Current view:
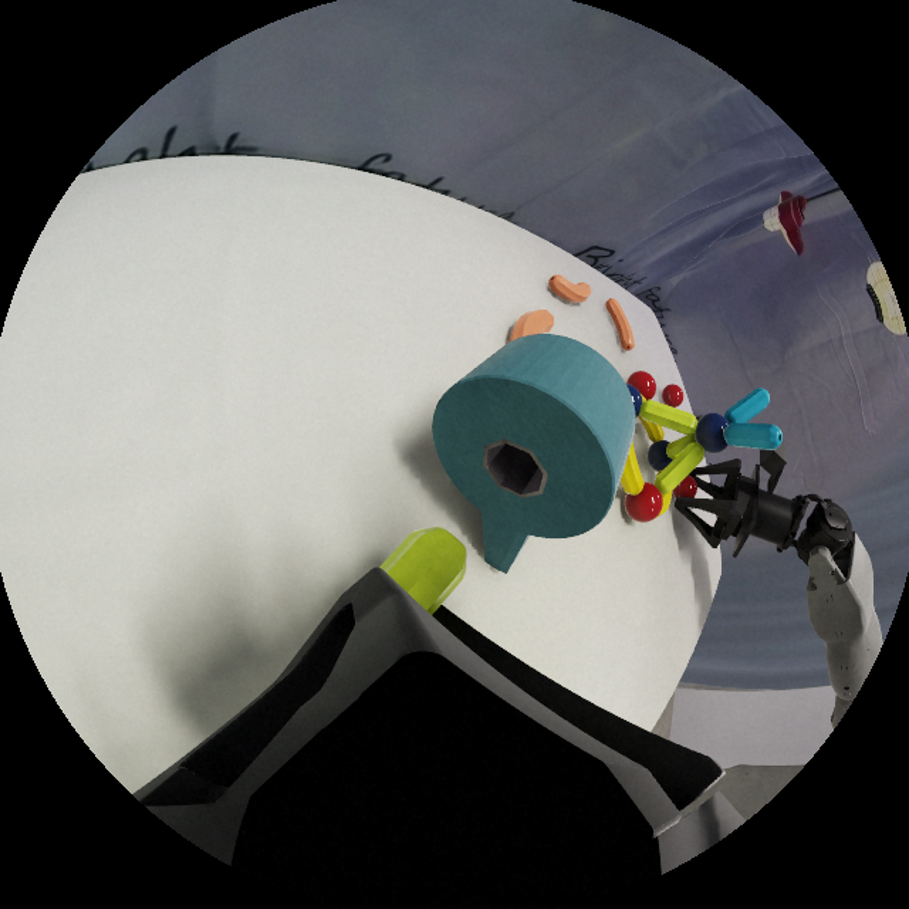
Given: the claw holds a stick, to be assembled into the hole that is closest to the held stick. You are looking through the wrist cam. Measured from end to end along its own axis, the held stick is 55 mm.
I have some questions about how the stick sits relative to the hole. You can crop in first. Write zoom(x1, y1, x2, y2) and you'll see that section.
zoom(350, 390, 570, 610)
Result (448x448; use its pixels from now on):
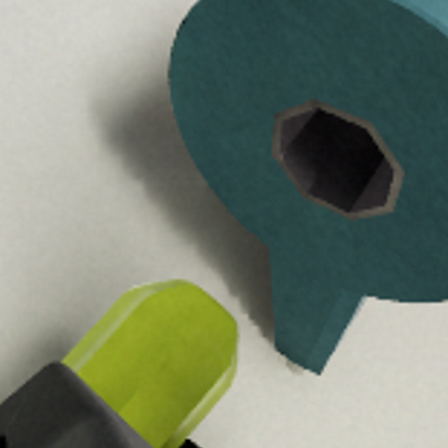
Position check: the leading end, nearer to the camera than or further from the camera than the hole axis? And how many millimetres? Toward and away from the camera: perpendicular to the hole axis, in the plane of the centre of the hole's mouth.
further, 4 mm
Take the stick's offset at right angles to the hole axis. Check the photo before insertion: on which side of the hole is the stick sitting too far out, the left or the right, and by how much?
The left, 2 mm
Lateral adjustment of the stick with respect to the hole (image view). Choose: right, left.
Right
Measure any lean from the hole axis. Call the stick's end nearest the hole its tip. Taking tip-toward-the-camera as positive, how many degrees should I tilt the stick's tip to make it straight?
-14.6 degrees
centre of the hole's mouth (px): (334, 163)
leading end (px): (209, 302)
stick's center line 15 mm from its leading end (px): (138, 384)
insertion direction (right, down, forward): [0.56, -0.59, 0.58]
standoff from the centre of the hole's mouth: 29 mm
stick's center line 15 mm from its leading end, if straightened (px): (143, 384)
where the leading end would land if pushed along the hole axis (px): (312, 169)
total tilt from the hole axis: 14.7°
